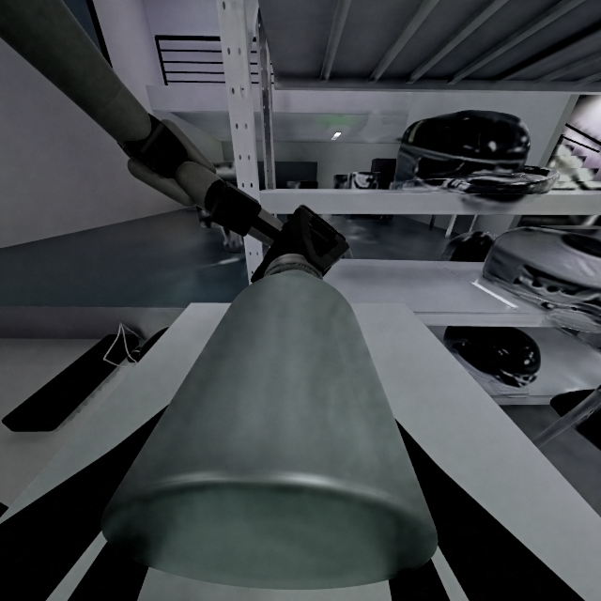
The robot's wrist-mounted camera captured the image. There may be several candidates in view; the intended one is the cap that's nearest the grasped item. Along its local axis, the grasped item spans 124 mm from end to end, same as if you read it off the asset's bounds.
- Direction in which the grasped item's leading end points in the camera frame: [0.02, -0.48, 0.88]
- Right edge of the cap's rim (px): (322, 299)
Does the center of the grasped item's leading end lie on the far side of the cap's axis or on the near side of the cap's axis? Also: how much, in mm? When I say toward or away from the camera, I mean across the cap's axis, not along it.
3 mm to the near side
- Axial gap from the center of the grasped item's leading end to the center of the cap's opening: 5 mm
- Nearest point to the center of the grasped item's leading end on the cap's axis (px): (291, 299)
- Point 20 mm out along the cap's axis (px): (290, 310)
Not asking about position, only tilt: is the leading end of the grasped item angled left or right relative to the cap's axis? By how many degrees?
0 degrees
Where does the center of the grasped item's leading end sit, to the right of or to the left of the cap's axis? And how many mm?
2 mm right
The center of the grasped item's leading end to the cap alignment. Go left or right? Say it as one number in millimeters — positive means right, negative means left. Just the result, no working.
-2
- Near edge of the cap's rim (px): (294, 267)
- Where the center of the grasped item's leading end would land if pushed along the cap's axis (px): (295, 293)
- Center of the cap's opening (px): (291, 296)
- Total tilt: 0 degrees
